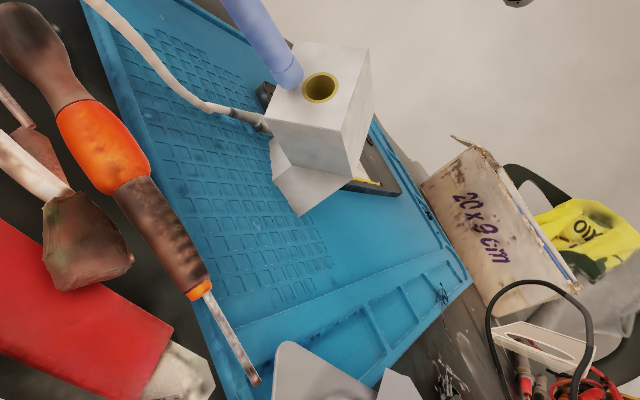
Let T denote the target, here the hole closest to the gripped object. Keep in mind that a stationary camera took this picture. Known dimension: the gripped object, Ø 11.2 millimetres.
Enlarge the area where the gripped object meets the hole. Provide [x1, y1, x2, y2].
[220, 0, 350, 130]
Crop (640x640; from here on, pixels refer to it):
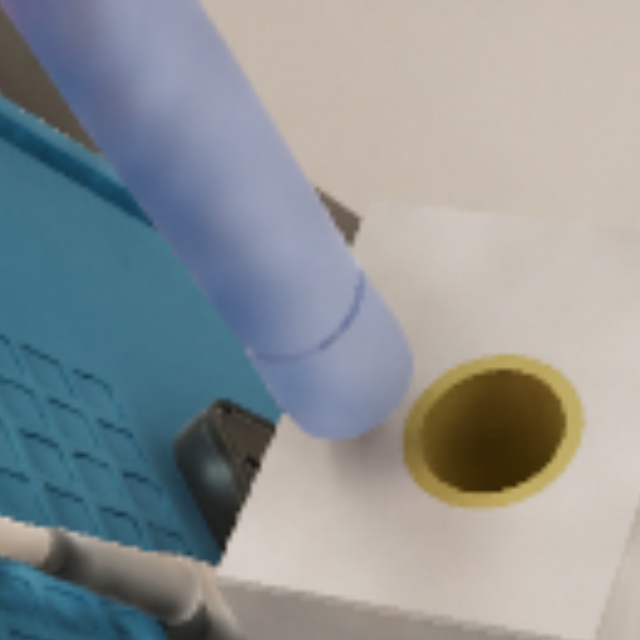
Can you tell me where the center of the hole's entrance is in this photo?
(492,430)
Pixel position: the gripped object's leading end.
(355,388)
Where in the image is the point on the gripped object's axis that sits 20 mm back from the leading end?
(239,213)
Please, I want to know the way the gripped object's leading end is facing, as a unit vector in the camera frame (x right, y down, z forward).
[0.33, 0.30, 0.90]
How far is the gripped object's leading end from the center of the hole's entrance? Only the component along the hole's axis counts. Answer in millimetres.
4 mm
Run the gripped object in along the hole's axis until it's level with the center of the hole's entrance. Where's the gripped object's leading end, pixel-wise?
(369,424)
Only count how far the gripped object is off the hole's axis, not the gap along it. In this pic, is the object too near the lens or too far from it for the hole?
Too far
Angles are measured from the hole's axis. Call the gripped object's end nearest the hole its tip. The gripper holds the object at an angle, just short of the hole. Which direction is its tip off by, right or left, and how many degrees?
Right, 8 degrees
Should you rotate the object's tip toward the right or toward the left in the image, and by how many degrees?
Toward the left, 8°
